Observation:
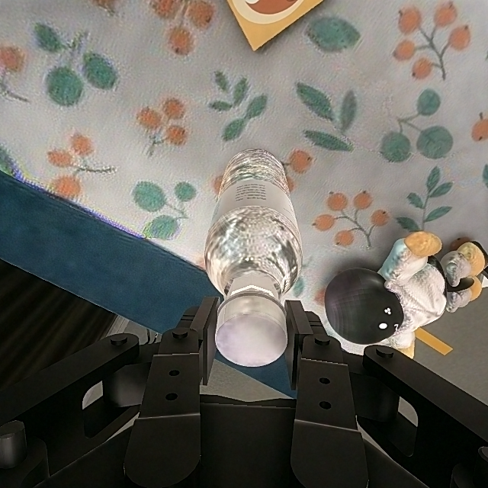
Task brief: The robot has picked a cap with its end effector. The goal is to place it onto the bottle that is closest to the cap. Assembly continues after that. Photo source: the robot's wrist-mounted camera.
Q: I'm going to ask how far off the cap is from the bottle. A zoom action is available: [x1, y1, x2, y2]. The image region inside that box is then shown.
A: [180, 240, 320, 380]
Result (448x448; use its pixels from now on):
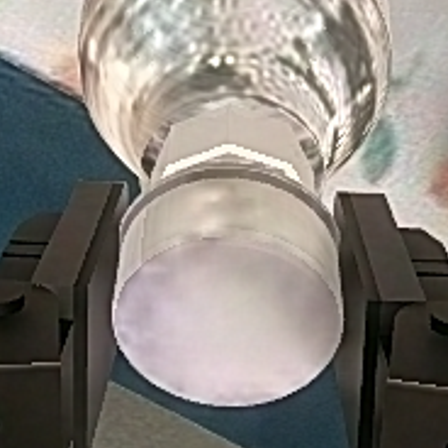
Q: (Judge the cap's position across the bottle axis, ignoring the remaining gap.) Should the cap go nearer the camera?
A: No
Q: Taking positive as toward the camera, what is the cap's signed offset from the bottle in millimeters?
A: +3.8 mm
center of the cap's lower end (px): (228, 253)
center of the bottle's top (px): (231, 214)
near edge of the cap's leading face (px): (230, 160)
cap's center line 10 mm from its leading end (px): (227, 305)
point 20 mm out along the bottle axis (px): (229, 309)
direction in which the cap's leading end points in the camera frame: [0.04, -0.47, 0.88]
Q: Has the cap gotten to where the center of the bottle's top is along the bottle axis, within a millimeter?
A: no
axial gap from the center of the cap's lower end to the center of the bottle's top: 13.3 mm
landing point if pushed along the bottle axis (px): (230, 194)
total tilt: 1 degree
